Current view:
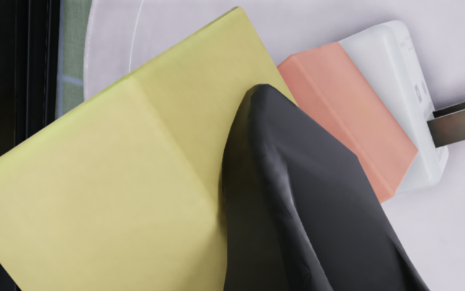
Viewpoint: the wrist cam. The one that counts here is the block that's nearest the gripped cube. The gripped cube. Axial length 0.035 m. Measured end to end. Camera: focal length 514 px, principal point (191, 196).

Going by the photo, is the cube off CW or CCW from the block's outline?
It's off 11° CW.

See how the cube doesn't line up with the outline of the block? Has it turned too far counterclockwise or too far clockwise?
clockwise

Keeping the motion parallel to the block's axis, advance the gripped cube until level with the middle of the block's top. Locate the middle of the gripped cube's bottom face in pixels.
(268, 114)

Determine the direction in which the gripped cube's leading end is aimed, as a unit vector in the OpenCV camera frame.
[0.38, -0.48, 0.79]

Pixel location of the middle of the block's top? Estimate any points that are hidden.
(277, 170)

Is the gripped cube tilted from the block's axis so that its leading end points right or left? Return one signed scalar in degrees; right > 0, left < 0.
-7

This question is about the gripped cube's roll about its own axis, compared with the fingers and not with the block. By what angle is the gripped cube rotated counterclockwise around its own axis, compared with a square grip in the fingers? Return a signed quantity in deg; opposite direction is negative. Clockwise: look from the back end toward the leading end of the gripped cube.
-11

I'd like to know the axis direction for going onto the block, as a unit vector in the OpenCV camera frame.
[0.50, -0.33, 0.81]

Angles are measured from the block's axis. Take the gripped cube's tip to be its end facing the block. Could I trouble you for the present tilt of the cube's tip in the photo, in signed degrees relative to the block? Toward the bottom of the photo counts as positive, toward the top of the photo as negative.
-9°

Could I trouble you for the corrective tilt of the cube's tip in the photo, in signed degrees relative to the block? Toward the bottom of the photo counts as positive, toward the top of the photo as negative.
+9°

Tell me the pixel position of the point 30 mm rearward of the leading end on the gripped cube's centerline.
(126, 242)

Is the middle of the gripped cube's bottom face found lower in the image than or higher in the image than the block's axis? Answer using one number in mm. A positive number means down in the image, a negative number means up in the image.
-12.0

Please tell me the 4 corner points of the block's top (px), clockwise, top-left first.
(179, 148), (291, 52), (397, 196), (265, 268)

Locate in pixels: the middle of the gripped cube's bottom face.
(210, 145)

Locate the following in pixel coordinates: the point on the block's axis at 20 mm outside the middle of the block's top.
(238, 200)
